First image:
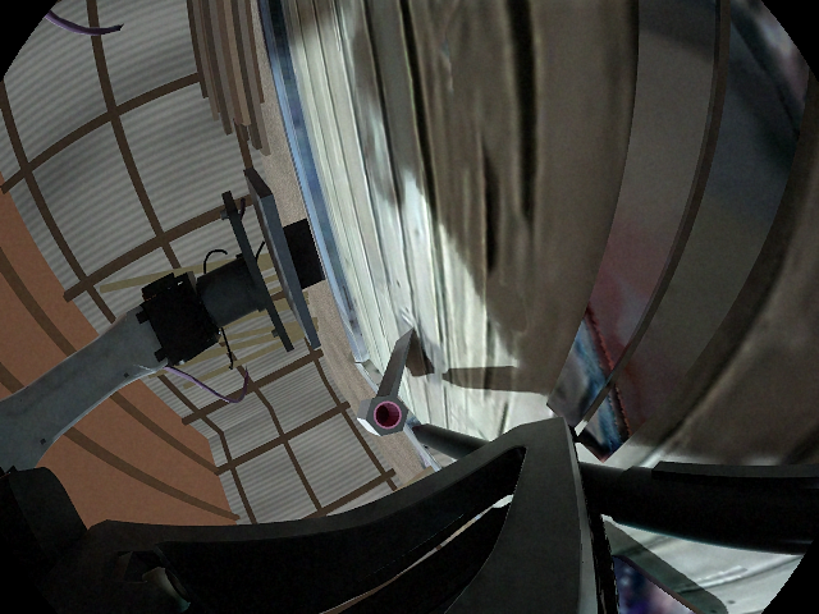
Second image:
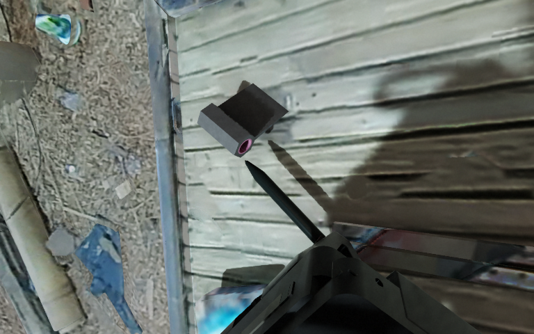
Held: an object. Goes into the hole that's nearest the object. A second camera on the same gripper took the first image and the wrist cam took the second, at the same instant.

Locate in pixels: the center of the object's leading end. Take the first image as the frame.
(412, 428)
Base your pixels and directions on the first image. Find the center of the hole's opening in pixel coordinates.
(387, 415)
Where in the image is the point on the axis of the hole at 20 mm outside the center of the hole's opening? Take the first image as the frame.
(400, 415)
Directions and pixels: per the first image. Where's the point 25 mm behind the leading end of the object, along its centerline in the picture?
(440, 439)
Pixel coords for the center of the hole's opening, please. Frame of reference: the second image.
(245, 146)
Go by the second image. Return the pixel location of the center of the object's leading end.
(244, 159)
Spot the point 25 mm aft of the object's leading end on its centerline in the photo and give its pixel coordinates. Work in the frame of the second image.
(272, 189)
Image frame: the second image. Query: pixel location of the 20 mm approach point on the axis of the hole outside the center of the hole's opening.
(269, 167)
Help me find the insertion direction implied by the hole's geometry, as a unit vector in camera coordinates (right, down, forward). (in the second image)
[-0.71, -0.60, 0.36]
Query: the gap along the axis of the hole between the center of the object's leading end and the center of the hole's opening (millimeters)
1
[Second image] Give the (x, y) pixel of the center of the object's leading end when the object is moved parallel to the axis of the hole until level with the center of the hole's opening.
(243, 158)
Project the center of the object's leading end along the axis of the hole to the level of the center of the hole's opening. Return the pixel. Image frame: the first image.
(411, 428)
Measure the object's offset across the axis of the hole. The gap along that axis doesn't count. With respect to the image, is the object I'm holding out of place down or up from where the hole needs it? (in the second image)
down
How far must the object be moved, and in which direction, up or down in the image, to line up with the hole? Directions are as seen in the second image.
6 mm up
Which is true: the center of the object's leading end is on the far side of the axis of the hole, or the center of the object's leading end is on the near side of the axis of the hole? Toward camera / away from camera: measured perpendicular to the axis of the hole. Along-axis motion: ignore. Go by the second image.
far side
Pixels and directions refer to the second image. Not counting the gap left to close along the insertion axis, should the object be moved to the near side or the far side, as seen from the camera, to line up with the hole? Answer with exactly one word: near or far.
near
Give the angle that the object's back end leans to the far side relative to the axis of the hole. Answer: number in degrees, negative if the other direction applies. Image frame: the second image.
3
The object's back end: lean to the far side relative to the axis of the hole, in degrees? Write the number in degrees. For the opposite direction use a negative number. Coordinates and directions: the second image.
3
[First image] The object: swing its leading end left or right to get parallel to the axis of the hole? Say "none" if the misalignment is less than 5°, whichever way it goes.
none
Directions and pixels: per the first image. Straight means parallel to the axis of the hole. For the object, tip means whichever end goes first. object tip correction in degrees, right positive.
4
